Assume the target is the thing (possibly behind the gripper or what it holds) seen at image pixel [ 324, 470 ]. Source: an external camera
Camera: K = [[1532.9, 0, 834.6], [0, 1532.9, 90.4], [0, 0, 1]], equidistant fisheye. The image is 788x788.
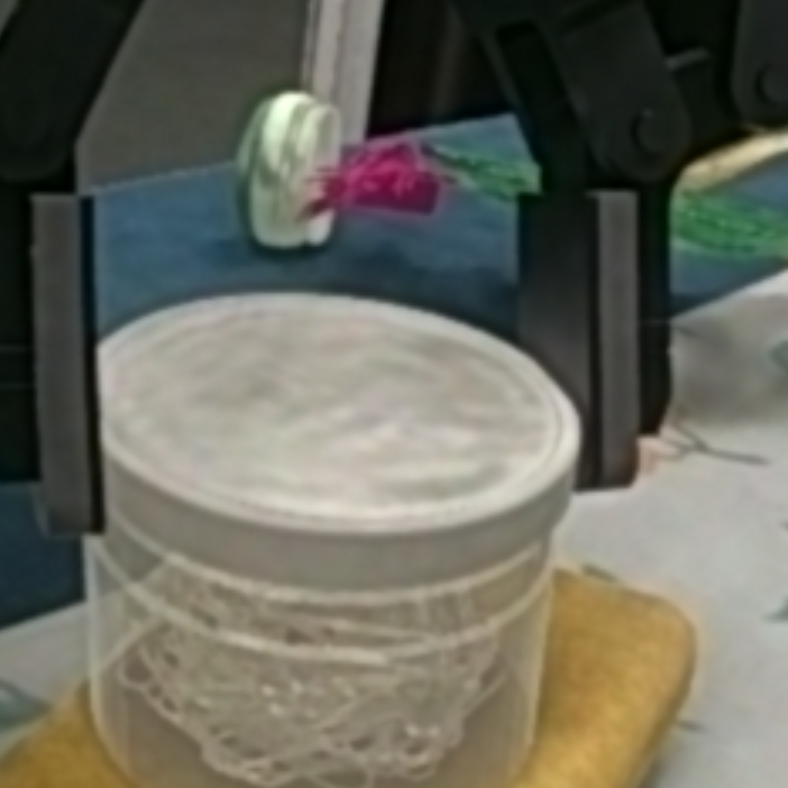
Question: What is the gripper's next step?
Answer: It's lined up and straight, so push it straight on.
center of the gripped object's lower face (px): [326, 451]
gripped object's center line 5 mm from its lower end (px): [328, 415]
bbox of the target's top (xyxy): [91, 368, 555, 603]
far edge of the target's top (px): [331, 369]
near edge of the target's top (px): [316, 602]
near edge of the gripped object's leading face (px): [317, 591]
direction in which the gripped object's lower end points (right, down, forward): [-0.19, 0.96, 0.22]
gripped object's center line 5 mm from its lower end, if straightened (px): [328, 415]
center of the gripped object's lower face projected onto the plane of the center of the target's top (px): [324, 470]
